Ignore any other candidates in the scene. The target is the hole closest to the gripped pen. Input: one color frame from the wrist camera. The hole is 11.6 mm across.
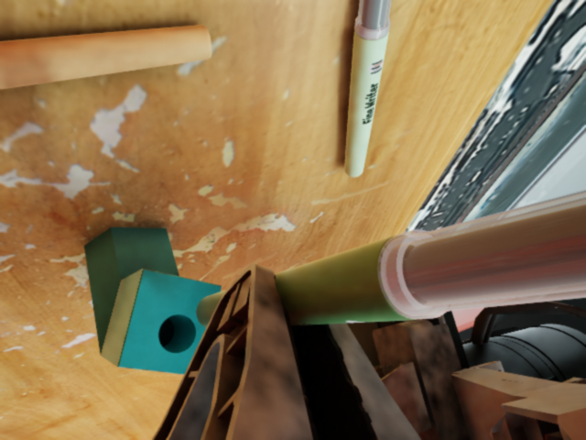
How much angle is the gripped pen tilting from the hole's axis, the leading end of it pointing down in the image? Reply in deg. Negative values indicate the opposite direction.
3

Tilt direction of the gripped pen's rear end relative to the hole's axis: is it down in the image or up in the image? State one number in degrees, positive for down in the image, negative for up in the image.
-3

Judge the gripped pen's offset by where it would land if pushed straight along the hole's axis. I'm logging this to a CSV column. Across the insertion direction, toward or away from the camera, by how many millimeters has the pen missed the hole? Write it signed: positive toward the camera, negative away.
-5.1

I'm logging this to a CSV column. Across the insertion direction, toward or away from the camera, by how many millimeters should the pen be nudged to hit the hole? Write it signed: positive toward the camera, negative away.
5.1

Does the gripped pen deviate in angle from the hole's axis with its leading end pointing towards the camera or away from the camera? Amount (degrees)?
Towards, 1°

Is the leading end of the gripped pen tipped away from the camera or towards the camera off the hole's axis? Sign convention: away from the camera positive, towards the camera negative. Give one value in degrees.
-1
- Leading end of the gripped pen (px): (210, 312)
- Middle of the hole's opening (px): (177, 333)
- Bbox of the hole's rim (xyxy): [158, 314, 195, 353]
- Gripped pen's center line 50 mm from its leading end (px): (300, 295)
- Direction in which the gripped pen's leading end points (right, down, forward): [-0.51, 0.24, 0.83]

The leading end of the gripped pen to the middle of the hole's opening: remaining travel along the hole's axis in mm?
Can't tell exactly when looking along the axis: roughly 5 to 20 mm. A look from the side would help.
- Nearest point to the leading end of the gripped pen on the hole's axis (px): (191, 335)
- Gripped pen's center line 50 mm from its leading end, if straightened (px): (297, 307)
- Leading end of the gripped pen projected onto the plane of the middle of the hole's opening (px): (195, 312)
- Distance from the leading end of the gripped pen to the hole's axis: 8.3 mm
